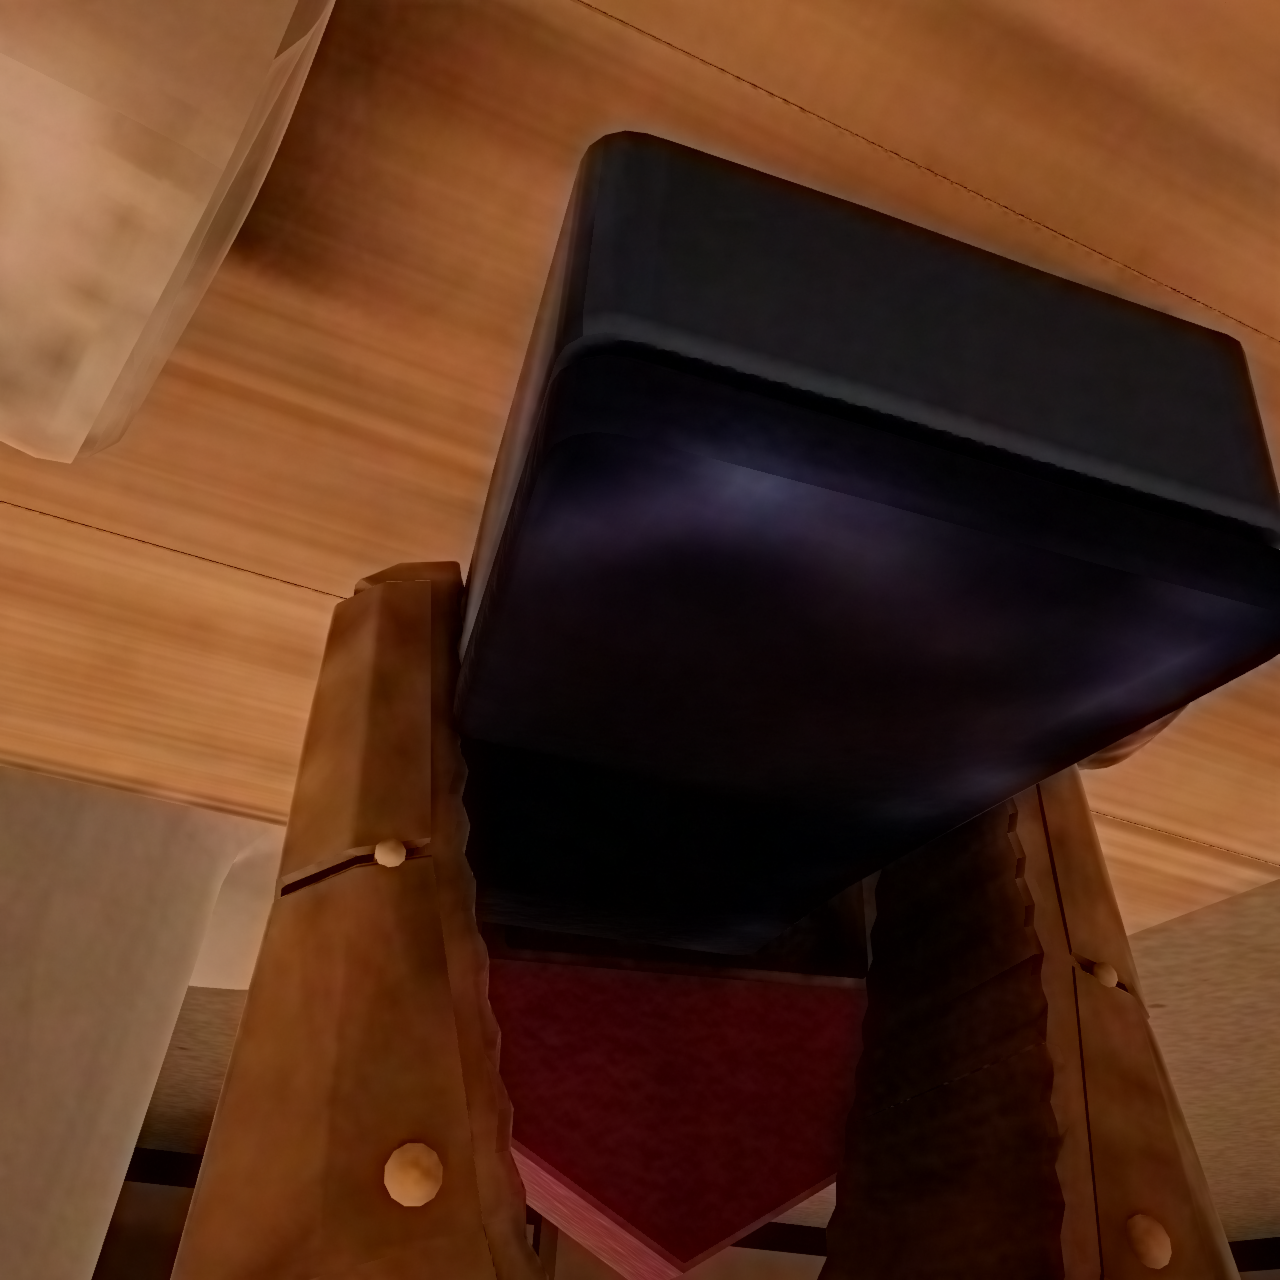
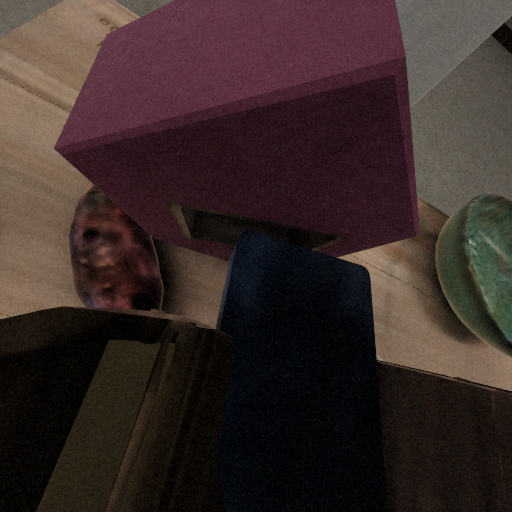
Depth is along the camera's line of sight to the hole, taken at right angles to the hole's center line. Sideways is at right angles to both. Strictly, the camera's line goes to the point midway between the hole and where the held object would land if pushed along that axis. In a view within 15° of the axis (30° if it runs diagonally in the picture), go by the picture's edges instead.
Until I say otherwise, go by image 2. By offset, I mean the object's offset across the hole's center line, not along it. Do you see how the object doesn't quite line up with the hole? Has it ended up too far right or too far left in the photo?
It's ended up too far right.

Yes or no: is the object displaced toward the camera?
No

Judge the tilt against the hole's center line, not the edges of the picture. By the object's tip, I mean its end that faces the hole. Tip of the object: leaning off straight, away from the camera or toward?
Away

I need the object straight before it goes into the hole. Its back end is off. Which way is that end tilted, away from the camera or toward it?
Toward the camera.

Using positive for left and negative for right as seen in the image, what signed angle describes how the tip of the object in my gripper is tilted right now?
-5°

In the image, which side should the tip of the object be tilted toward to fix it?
Left

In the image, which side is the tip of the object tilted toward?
Right
